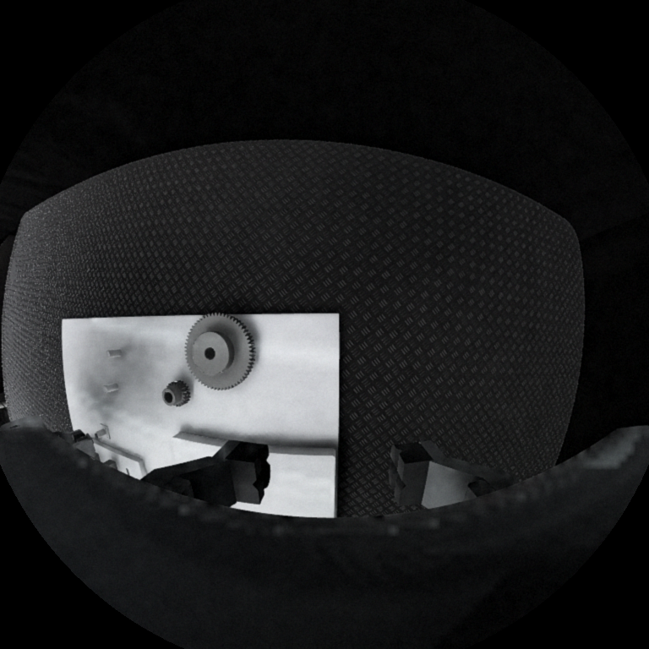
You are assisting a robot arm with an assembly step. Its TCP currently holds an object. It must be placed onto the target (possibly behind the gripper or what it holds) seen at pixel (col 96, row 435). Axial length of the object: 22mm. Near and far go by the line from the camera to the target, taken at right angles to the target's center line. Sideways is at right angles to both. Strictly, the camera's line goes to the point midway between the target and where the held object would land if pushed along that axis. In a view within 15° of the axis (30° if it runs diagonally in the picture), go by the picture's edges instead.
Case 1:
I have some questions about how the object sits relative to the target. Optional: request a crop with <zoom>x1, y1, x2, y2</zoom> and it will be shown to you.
<zoom>30, 400, 130, 500</zoom>
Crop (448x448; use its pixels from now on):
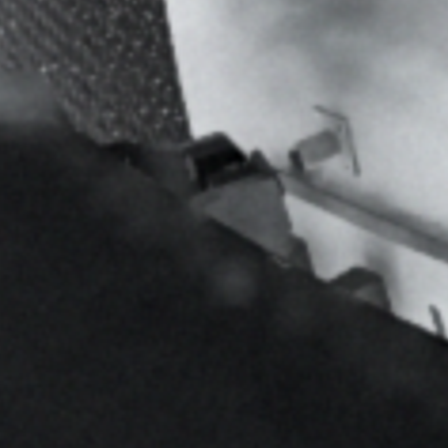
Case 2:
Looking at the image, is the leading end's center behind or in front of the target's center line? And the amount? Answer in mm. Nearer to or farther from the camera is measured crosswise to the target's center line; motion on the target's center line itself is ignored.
Unclear from this view: somewhere between 4.0 mm in front and 7.0 mm behind. A closer look or another angle would help.
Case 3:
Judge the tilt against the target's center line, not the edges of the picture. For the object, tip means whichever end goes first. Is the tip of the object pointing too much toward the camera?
Yes
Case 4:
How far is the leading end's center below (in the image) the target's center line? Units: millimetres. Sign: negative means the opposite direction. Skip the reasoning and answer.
0.9
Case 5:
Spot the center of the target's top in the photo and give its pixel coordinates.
[295, 158]
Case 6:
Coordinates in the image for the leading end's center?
[271, 172]
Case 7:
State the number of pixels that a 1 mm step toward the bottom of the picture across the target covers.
3.7
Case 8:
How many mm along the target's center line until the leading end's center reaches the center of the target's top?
11.1 mm
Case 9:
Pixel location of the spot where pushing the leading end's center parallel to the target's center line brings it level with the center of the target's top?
[299, 160]
